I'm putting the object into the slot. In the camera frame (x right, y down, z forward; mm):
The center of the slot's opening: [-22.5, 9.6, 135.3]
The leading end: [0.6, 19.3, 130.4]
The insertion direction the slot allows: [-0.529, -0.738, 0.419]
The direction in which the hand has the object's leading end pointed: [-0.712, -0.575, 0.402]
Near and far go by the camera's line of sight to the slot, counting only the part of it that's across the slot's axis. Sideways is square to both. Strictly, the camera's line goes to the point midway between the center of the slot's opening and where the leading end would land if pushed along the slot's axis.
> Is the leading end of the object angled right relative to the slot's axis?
no
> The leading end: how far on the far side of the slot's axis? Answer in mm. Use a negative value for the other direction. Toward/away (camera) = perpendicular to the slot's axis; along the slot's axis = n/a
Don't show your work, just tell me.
3
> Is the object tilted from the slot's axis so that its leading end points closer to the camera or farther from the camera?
farther
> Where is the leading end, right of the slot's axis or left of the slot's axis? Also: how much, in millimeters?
14 mm right
